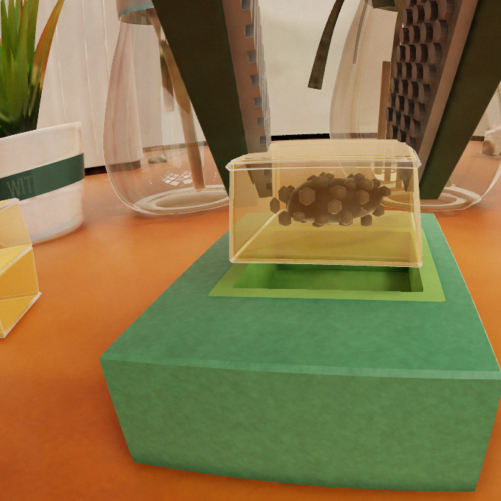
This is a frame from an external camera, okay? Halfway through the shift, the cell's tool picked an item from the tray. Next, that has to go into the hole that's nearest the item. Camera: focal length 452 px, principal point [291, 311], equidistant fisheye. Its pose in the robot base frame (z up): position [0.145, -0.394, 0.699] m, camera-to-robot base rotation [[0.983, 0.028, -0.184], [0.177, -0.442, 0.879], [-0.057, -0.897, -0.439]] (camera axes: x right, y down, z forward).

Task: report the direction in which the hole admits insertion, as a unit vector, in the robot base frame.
[0.00, 0.00, -1.00]
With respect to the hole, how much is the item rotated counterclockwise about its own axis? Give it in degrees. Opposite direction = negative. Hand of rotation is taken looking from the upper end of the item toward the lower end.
-2
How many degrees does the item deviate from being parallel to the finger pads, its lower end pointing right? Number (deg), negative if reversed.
0
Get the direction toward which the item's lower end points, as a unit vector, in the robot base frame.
[0.00, 0.00, -1.00]
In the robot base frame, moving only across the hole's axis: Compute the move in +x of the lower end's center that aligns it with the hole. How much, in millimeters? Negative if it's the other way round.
-0.4
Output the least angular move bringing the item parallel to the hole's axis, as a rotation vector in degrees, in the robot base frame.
[0, 0, 0]
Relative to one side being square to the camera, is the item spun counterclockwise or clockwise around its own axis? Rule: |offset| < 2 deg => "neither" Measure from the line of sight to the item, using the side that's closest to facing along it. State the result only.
Clockwise
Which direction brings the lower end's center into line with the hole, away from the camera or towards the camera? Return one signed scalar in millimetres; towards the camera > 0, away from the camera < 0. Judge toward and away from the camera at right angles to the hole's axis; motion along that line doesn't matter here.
-1.5
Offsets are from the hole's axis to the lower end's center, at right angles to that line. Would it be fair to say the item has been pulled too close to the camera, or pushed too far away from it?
pulled
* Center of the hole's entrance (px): [334, 254]
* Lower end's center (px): [335, 234]
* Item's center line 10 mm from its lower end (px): [333, 179]
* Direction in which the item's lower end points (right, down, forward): [0.06, 0.90, 0.44]
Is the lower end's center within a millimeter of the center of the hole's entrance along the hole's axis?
No
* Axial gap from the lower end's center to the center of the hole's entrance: 4.4 mm
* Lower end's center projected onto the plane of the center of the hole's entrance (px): [336, 257]
